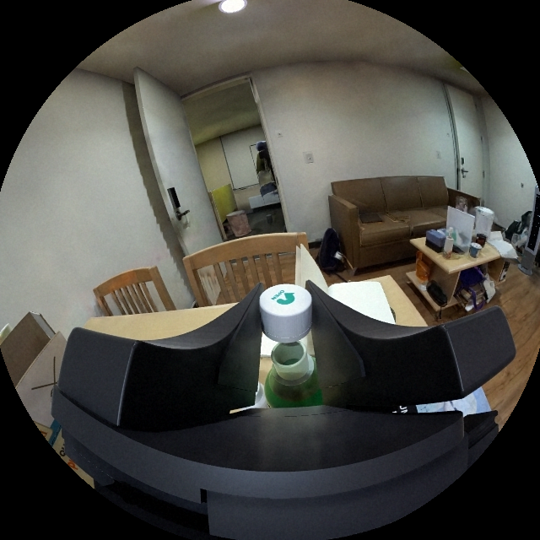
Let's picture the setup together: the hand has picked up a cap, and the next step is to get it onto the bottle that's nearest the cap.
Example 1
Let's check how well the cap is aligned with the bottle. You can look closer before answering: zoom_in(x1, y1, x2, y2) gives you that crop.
zoom_in(230, 280, 350, 400)
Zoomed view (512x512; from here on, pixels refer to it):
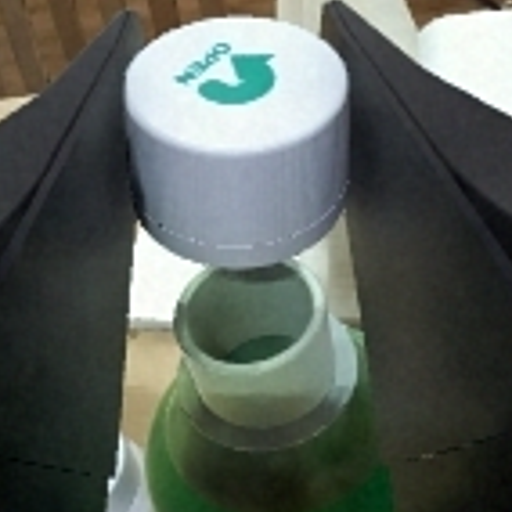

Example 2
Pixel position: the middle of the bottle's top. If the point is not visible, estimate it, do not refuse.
(248, 309)

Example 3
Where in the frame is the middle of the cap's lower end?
(239, 188)

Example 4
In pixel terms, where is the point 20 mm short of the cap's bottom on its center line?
(235, 78)

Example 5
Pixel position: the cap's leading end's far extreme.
(219, 121)

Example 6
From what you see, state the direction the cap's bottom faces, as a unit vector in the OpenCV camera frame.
[0.07, 0.88, 0.48]

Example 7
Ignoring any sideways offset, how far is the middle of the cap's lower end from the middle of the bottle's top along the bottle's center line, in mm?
25.4 mm

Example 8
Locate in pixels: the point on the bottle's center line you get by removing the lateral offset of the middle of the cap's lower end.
(218, 208)

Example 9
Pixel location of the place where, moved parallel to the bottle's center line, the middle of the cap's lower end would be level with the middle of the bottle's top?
(265, 290)

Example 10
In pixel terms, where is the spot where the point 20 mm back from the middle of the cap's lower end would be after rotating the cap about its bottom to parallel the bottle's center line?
(211, 83)

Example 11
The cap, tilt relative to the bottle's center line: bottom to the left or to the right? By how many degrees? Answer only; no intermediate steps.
left, 9.0°

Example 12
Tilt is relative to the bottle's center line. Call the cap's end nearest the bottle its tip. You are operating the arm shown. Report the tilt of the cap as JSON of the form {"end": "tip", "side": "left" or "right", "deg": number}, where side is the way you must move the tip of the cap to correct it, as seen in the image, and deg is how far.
{"end": "tip", "side": "right", "deg": 9.0}

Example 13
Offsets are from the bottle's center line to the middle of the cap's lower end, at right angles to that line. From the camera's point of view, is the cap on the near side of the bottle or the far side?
The far side.

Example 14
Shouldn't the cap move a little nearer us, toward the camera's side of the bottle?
Yes

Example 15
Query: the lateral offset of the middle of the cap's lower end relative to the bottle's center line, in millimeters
4.5 mm
